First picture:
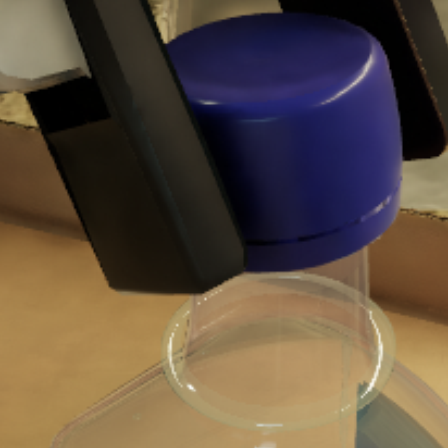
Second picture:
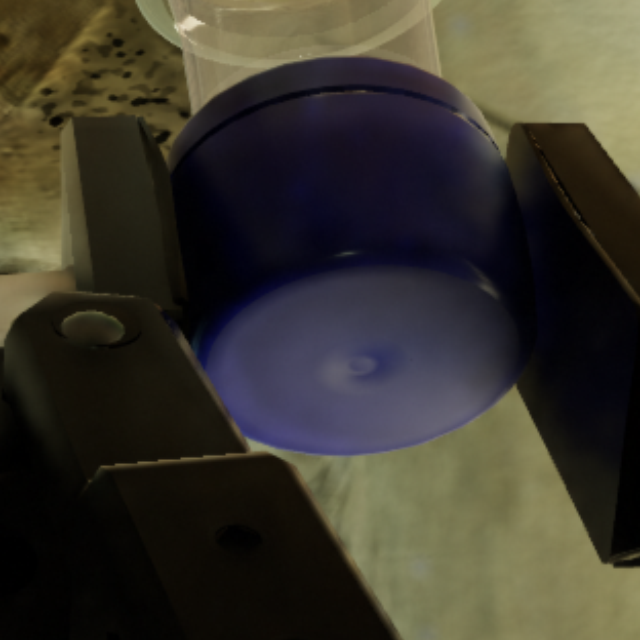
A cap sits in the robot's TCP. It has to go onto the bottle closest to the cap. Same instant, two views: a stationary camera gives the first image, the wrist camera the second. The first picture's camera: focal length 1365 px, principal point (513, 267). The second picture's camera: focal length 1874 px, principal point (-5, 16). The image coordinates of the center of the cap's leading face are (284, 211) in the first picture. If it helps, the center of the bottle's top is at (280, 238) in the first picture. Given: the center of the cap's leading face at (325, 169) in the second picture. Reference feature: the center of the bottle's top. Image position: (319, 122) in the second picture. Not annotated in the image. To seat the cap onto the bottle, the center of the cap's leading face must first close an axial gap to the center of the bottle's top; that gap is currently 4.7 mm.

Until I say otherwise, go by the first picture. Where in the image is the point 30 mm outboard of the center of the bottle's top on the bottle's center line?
(280, 32)
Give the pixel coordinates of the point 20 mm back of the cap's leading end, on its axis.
(265, 67)
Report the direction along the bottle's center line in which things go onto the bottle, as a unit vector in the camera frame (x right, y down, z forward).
[-0.10, 0.78, 0.61]
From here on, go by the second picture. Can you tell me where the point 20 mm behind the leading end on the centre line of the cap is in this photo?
(358, 348)
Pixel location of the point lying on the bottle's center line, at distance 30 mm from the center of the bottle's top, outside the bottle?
(366, 422)
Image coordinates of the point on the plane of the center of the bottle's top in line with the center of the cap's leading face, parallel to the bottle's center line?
(319, 126)
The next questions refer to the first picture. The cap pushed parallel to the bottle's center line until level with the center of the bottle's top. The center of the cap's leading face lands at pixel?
(284, 240)
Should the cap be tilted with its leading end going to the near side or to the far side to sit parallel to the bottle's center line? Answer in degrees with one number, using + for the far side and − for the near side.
+6
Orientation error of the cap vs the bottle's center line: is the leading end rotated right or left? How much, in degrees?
right, 6 degrees
